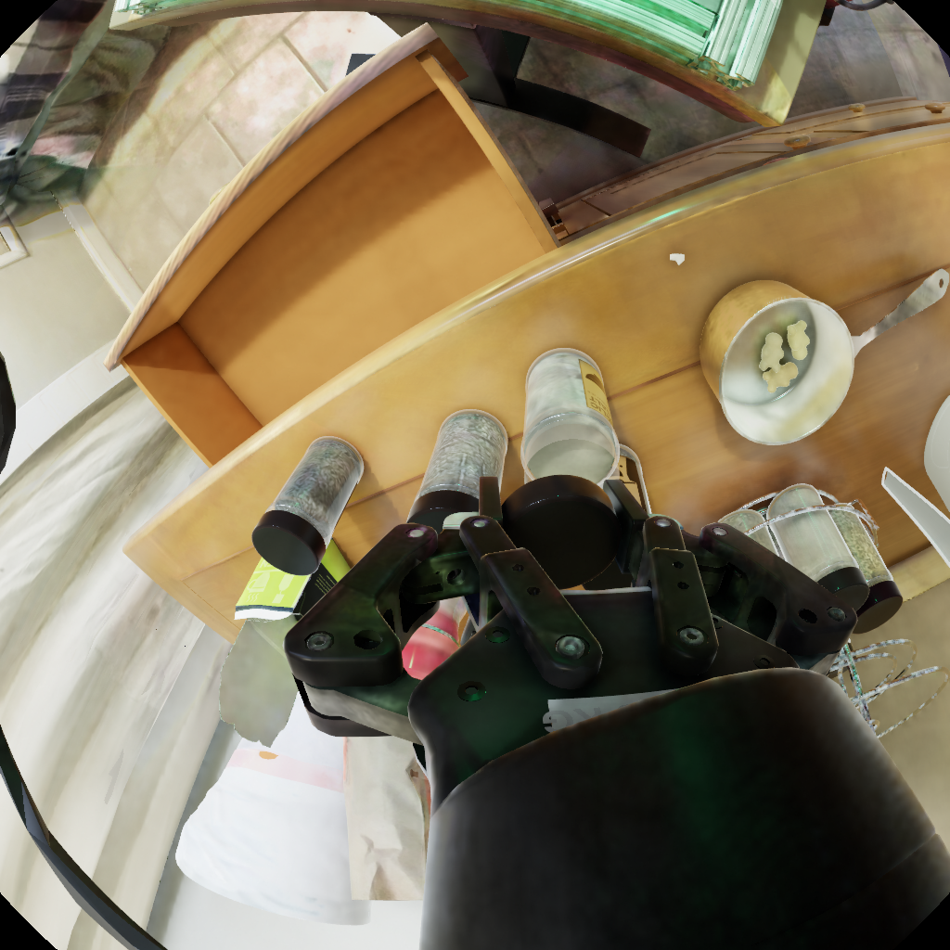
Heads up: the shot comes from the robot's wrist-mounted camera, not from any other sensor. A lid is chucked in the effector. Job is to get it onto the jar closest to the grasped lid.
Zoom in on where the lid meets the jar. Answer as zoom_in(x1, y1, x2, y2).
zoom_in(460, 380, 710, 630)
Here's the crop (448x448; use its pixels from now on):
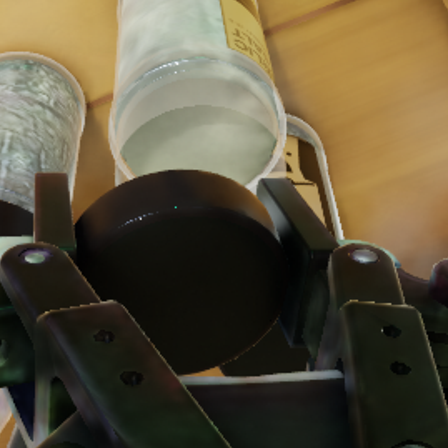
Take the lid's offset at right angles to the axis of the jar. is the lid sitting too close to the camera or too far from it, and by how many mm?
too far from the camera, 0.9 mm
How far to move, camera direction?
0.9 mm toward the camera.
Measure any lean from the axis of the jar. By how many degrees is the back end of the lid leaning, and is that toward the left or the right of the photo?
9°, toward the right.
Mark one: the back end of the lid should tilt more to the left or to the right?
left
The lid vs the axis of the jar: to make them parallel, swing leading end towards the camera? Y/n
yes
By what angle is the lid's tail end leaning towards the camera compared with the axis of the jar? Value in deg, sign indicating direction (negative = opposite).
+6
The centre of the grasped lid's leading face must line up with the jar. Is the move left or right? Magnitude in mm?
right, 7.1 mm
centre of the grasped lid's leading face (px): [170, 260]
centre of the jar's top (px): [198, 142]
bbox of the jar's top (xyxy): [122, 78, 273, 200]
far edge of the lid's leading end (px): [174, 336]
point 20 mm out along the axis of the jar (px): [201, 196]
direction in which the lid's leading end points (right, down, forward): [0.00, -0.54, 0.84]
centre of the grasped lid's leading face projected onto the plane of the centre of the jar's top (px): [169, 146]
